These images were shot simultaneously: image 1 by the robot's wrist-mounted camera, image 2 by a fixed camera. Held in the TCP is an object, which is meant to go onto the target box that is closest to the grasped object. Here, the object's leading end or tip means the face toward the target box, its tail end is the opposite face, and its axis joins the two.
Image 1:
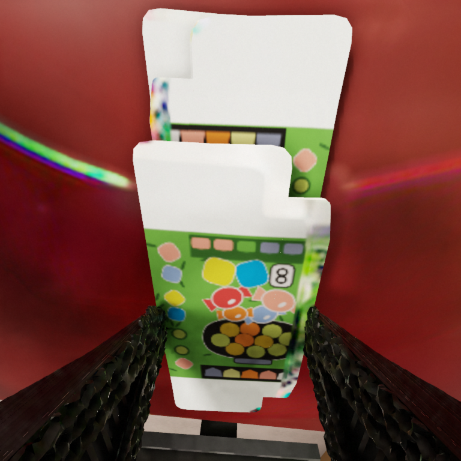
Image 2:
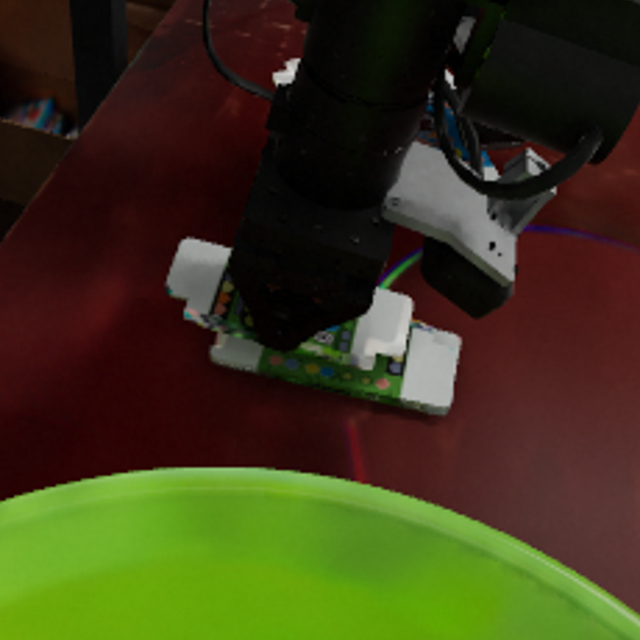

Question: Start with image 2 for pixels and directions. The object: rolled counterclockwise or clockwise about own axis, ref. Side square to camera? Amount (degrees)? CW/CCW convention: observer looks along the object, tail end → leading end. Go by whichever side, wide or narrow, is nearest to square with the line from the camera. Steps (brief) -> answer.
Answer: Across its leading end, its midline runs from [169, 274] to [407, 338]
Square to the camera, that would run from [169, 274] to [407, 338]
So it's rolled about 0°
So: 0 degrees
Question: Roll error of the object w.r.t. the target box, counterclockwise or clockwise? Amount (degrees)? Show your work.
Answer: Across its leading end, its midline runs from [169, 274] to [407, 338]
Matched to the target box, that would run from [169, 273] to [407, 339]
So it's rolled about 1° counterclockwise
So: 1 degree counterclockwise
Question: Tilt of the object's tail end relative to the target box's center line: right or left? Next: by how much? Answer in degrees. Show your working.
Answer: Leading end at [288, 306]
10 mm back along its center line: [291, 293]
If it were straight, that would be at [290, 293]
The difference has a component of 1.5 px right
At about 1.88 px/mm, that's 1.5 / 1.88 = 0.8 mm
Its tail end leans asin(0.8 / 10) = 5° that way, so its leading end points left
So: 5 degrees right
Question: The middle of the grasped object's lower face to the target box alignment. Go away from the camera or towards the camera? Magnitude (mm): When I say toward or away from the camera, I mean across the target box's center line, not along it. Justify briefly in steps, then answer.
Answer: Image 2: leading end at [288, 306], target box at [337, 341]
Image 1: leading end at [233, 316], target box at [237, 229]
Let g be the gap along the axis, d the offset away from image 2's camera, and s the offset to the right in image 2
s ≈ -29.9 mm
In image 2 it looks 13.0 mm out along the axis: 0.68 g + 0.73 d + 0.03 s = 13.0
In image 1 it looks 0.3 mm across the axis (right is positive): -1.0 d - 0.06 s = 0.3
Solving: g = 18.8 mm, d = 1.5 mm
So: 1.5 mm towards
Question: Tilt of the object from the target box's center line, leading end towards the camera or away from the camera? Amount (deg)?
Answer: 1 degree away
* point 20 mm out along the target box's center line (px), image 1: [235, 259]
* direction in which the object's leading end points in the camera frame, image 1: [0.04, -0.44, 0.90]
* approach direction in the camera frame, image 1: [0.05, -0.51, 0.86]
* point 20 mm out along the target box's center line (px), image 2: [343, 317]
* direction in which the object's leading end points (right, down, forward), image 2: [-0.17, 0.62, 0.76]
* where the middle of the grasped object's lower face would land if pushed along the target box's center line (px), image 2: [284, 330]
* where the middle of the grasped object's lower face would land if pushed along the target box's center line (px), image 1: [235, 283]
